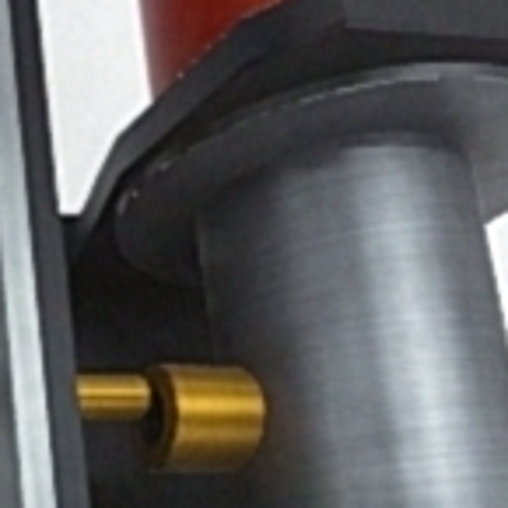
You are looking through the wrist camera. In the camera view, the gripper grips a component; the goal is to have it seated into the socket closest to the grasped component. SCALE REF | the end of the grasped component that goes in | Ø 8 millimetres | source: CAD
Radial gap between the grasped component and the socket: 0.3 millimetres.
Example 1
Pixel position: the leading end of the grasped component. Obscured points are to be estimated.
(141, 397)

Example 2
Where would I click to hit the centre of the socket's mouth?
(152, 418)

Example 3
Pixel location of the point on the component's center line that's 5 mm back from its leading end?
(116, 397)

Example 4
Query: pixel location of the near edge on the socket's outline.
(164, 418)

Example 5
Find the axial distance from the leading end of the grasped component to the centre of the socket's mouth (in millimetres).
2.3 mm

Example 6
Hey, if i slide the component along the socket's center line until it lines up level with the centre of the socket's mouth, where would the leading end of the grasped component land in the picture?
(153, 397)

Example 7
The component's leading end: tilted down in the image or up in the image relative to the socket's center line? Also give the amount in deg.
Up, 1 degree
